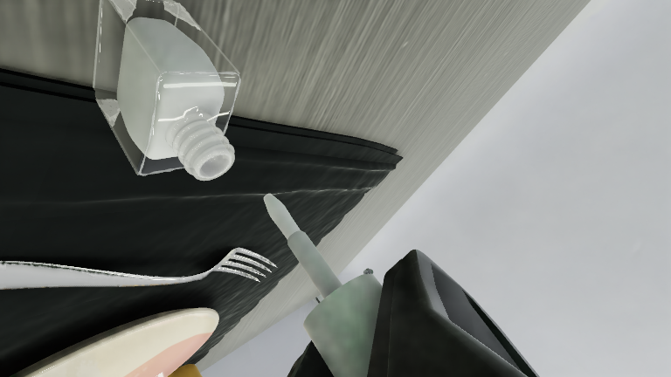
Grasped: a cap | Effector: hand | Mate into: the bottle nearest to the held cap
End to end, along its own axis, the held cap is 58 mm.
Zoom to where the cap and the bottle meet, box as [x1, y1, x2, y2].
[160, 40, 440, 320]
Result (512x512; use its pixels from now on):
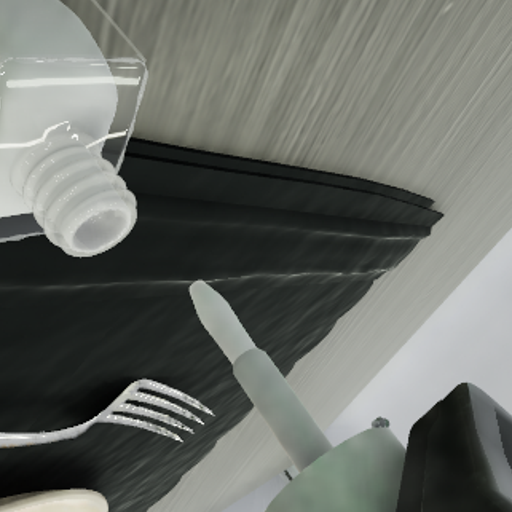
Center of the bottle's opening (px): (101, 230)
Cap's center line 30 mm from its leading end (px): (343, 499)
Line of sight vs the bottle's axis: 58 degrees
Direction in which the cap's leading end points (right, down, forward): [-0.57, -0.69, 0.44]
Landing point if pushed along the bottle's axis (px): (134, 201)
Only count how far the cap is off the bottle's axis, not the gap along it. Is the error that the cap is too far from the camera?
No
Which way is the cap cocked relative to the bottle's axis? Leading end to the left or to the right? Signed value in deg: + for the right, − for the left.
1
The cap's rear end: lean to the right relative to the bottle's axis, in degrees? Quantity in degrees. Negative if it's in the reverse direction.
-1
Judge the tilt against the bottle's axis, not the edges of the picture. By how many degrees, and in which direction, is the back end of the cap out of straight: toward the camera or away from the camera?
8°, toward the camera
